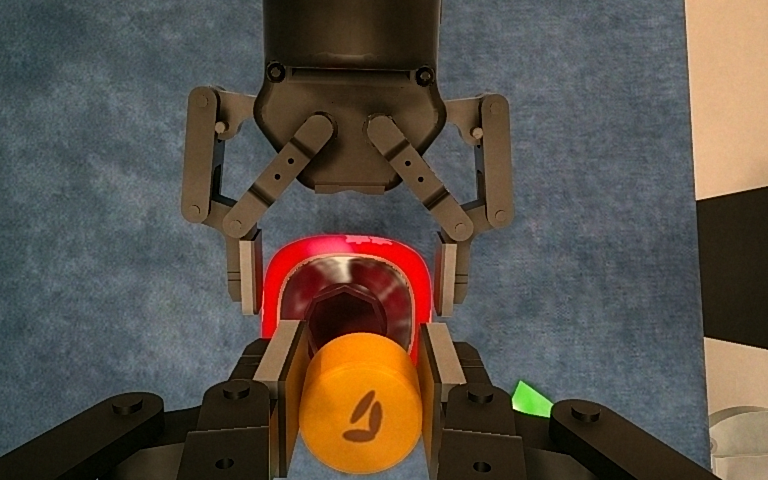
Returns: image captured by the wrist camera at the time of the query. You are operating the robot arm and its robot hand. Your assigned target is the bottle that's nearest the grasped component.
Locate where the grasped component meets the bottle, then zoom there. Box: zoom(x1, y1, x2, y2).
zoom(180, 140, 520, 480)
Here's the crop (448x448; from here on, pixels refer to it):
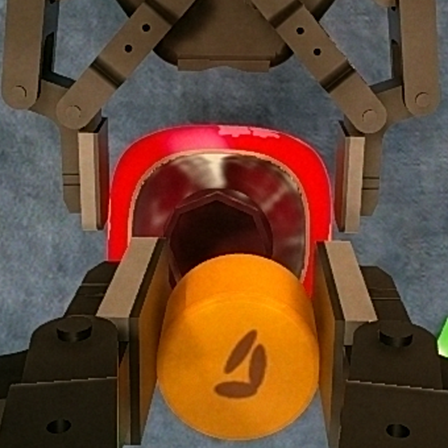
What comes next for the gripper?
Tilt the grasped component's rear end 17 degrees up in the image, pivoting on its leading end. Shift the grasped component 5.2 mm left and 13.3 mm up in the image. Then push it straight on.
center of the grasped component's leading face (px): (239, 323)
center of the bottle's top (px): (215, 251)
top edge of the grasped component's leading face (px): (239, 253)
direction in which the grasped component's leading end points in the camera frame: [-0.03, -0.24, 0.97]
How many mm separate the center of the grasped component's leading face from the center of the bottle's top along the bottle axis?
Hard to tell from nearly end-on: roughly 9 to 27 mm. A side view would settle it.
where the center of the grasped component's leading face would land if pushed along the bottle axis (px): (239, 312)
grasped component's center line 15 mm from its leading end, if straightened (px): (240, 339)
